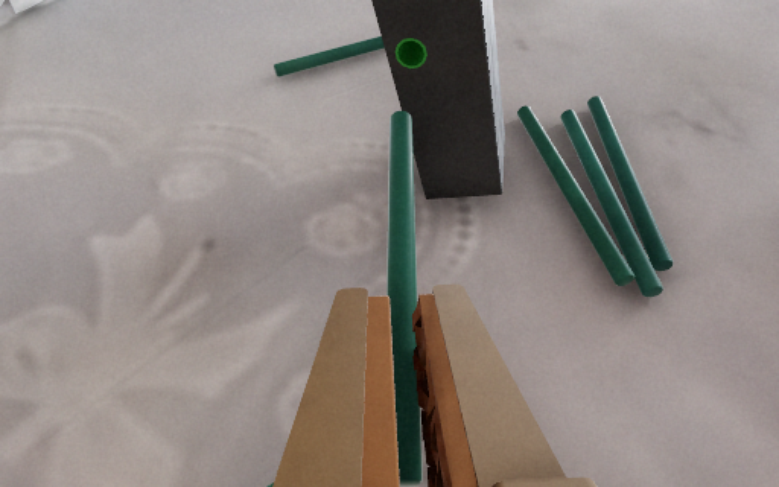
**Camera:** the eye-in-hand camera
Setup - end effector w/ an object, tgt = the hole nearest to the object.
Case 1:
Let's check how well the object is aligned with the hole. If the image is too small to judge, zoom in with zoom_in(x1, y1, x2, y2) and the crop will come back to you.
zoom_in(260, 0, 500, 240)
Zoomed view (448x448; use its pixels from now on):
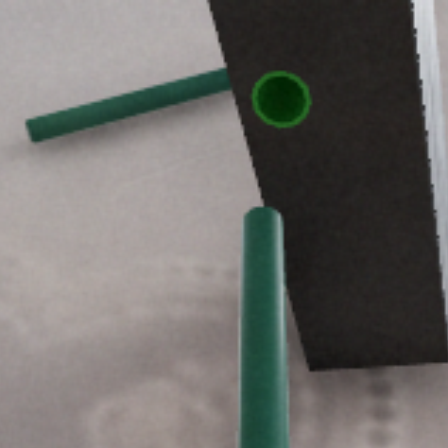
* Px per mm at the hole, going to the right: 8.1

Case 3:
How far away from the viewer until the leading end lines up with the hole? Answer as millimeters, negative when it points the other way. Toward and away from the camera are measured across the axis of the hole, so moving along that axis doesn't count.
-8.3

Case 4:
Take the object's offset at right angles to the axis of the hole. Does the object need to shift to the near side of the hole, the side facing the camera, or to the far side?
near
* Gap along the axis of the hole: 13.3 mm

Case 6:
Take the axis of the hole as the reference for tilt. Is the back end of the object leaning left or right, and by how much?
Right, 10°

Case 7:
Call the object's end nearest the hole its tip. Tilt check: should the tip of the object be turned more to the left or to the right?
right
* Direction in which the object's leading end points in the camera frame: [0.01, -0.79, 0.62]
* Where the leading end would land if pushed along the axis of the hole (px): (278, 161)
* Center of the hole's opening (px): (281, 100)
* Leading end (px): (262, 221)
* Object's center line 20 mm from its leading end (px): (262, 337)
